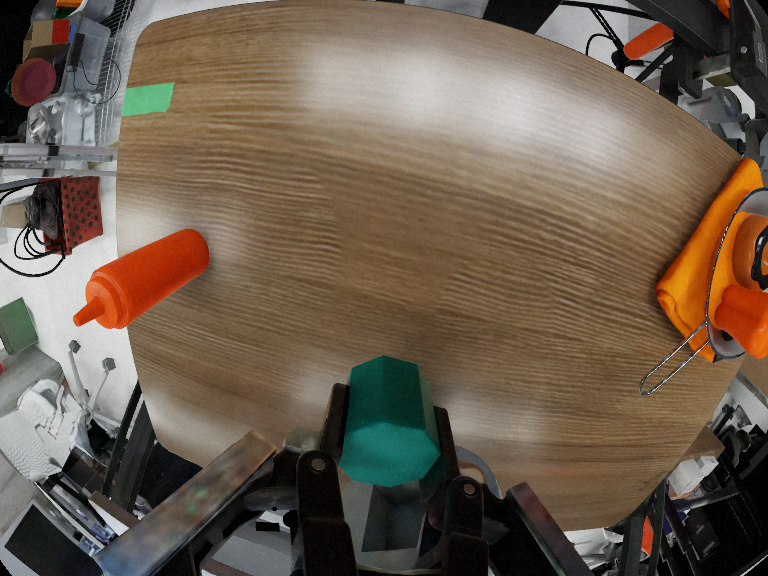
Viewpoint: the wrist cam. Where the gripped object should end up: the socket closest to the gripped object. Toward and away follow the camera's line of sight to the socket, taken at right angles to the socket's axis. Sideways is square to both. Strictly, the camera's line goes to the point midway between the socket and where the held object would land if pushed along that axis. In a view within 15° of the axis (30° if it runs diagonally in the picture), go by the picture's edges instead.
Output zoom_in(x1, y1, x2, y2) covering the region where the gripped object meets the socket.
zoom_in(330, 316, 590, 576)
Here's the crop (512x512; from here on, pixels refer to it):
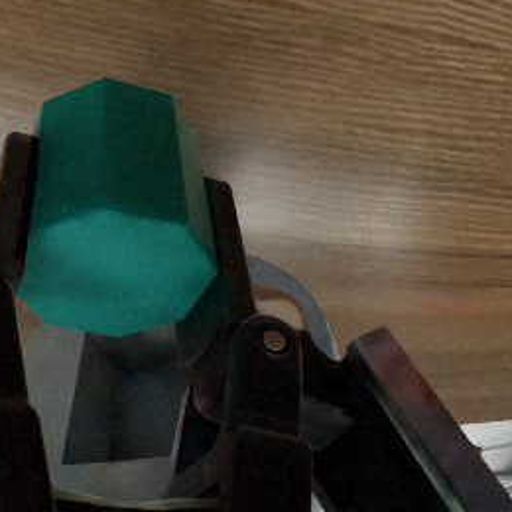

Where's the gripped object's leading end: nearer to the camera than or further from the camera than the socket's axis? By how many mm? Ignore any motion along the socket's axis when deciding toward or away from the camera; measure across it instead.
6.0 mm further

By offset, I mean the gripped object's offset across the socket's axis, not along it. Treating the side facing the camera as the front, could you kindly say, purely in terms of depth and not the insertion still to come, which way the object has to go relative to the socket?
Toward the front

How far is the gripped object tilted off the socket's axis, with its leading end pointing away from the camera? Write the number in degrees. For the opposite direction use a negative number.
3

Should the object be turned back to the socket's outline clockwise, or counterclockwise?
clockwise

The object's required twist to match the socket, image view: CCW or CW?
CW

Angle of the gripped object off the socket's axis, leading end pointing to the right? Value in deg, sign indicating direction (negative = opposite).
3

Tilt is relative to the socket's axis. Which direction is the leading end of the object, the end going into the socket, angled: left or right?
right
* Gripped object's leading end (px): (148, 257)
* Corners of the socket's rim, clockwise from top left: (85, 330), (225, 301), (228, 447), (60, 465)
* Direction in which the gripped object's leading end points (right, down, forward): [0.45, 0.83, 0.33]
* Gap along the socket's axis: 30.9 mm
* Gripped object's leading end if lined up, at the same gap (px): (91, 315)
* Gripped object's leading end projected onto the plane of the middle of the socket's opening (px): (196, 330)
